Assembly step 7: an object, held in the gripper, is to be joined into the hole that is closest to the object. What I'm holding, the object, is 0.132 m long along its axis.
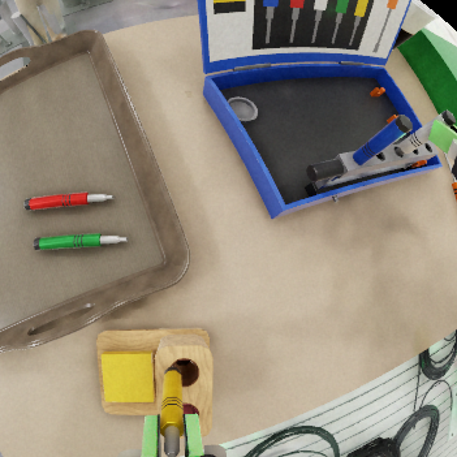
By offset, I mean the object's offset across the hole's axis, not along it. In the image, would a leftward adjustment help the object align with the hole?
No
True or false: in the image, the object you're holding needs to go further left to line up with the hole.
False
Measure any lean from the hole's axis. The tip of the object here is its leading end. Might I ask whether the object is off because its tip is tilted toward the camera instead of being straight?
Yes
